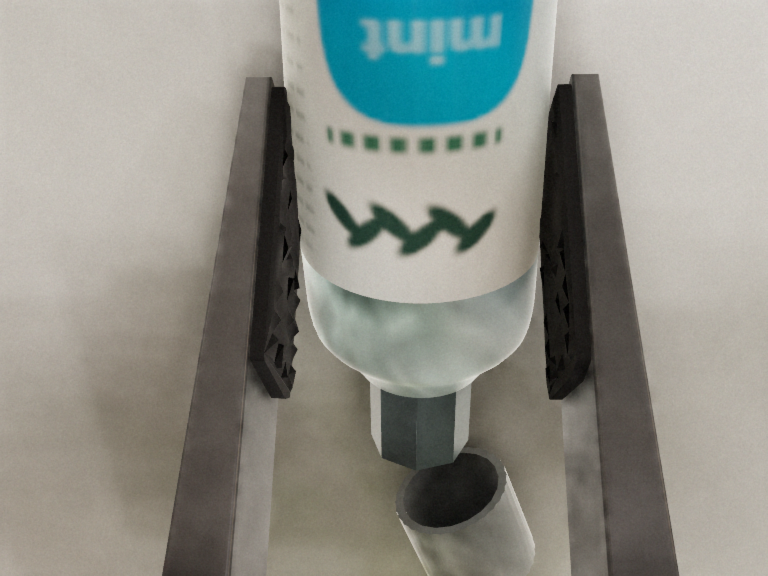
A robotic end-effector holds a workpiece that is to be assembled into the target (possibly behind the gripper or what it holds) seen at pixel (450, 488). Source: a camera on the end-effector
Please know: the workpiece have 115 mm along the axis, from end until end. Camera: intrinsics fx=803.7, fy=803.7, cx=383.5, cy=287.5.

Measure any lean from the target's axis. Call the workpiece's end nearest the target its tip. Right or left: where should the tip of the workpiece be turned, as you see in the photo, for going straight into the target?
right
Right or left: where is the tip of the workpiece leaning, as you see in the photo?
left
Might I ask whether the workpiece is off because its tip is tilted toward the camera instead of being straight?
No
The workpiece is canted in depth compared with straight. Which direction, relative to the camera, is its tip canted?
Away from the camera
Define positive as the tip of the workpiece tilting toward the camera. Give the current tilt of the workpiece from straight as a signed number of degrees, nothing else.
-6
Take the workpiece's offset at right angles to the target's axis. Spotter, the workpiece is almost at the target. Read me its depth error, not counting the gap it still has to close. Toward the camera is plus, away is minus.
-0.8 mm
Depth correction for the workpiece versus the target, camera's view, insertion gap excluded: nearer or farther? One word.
nearer
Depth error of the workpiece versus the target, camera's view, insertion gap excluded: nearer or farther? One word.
farther
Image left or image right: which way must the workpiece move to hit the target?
Image right
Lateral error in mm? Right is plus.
-1.4 mm
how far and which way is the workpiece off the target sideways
1.4 mm left
